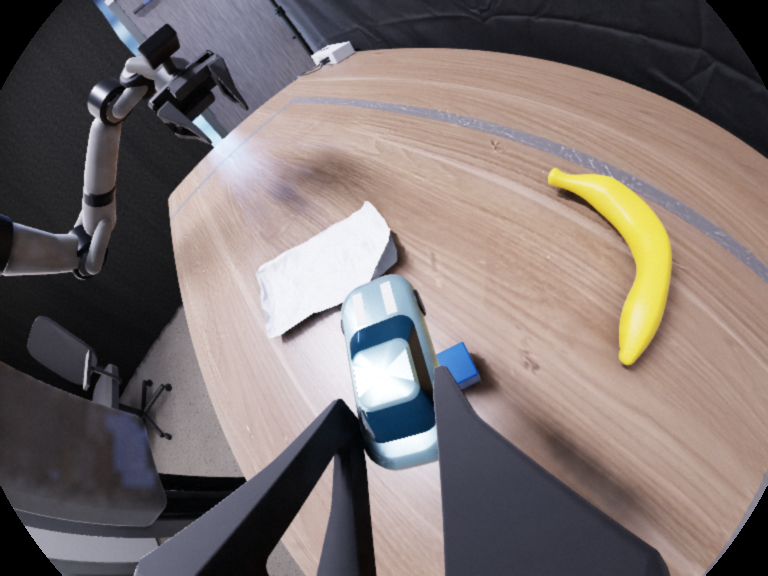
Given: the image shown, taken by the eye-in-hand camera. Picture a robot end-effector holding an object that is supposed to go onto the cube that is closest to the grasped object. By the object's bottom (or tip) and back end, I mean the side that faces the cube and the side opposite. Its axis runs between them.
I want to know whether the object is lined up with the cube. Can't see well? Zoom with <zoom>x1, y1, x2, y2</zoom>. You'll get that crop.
<zoom>320, 270, 540, 490</zoom>
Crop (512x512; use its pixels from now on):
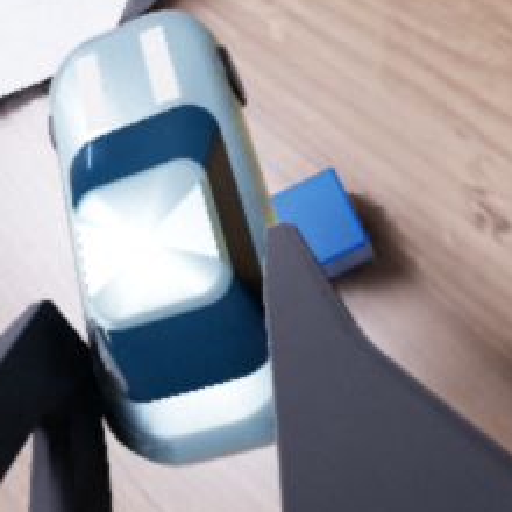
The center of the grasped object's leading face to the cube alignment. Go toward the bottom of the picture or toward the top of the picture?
Up
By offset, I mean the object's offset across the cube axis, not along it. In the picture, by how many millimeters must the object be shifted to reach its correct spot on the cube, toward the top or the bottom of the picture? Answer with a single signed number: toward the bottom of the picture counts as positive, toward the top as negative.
-21.0 mm
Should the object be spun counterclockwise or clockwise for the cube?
Counterclockwise
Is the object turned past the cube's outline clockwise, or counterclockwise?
clockwise
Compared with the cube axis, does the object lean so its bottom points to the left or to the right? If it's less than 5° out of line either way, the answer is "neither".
neither
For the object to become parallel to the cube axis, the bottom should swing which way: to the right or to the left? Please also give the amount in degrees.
0°
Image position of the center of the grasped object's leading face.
[185, 232]
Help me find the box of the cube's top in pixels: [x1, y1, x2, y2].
[252, 163, 371, 282]
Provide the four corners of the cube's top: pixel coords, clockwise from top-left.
[252, 203], [332, 163], [371, 240], [287, 282]
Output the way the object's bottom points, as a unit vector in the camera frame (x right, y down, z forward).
[0.37, 0.49, 0.79]
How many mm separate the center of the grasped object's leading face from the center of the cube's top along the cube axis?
88.0 mm
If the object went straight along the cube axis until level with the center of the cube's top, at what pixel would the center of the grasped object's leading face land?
[286, 297]
